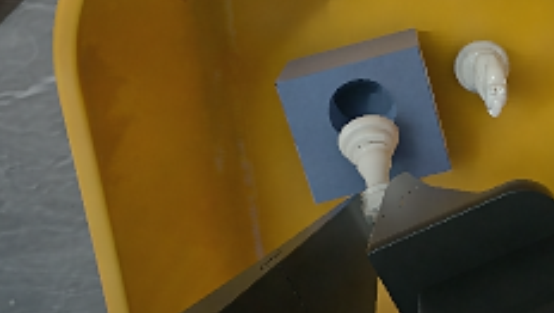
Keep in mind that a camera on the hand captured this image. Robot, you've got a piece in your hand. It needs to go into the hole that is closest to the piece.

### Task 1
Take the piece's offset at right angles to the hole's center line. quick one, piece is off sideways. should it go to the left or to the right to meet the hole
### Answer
to the left
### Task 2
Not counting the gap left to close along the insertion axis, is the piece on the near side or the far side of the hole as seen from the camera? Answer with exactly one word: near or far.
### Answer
far
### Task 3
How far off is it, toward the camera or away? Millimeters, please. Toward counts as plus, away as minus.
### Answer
-5 mm
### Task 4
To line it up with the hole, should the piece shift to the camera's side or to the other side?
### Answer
the camera's side
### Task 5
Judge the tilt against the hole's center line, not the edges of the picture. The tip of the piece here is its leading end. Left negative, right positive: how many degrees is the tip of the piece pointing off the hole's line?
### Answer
-14°
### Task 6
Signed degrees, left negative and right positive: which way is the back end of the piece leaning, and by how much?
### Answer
+14°
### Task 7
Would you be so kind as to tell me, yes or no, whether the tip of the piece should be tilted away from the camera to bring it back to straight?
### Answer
Yes
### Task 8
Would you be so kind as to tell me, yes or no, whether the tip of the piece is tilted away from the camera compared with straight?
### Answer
No
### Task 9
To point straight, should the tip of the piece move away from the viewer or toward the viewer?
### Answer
away
